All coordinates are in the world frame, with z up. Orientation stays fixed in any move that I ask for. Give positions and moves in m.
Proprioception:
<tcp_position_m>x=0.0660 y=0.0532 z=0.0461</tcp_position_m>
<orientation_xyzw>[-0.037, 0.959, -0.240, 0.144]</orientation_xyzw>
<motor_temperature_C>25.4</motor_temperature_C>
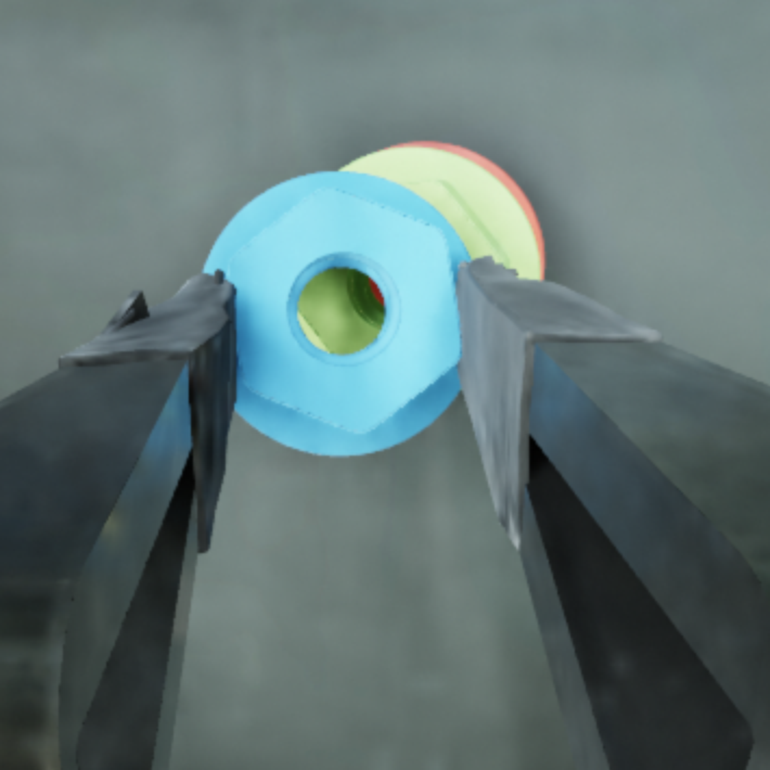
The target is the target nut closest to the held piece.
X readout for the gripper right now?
0.0660 m
